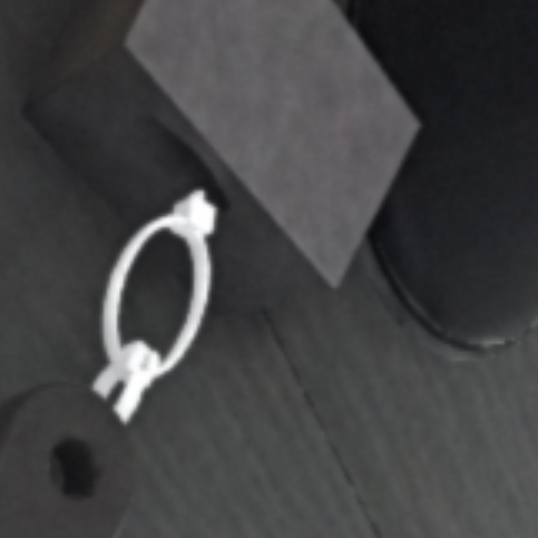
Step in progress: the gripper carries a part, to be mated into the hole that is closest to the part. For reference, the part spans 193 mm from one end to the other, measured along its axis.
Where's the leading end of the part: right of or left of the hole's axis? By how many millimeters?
4.5 mm right

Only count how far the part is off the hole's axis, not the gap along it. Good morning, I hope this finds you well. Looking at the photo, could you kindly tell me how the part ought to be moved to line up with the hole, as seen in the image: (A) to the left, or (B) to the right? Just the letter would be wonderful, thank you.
A

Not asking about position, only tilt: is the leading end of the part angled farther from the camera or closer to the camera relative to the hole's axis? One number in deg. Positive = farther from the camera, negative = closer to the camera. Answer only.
4.7

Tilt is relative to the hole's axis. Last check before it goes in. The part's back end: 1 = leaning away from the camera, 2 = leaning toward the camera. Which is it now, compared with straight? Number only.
2

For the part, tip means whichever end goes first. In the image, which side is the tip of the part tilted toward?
Left

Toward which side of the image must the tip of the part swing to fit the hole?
Right
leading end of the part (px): (203, 198)
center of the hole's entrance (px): (183, 166)
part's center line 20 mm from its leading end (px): (146, 318)
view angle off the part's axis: 52.7°
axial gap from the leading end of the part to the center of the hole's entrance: 2.8 mm
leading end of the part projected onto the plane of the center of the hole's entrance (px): (212, 181)
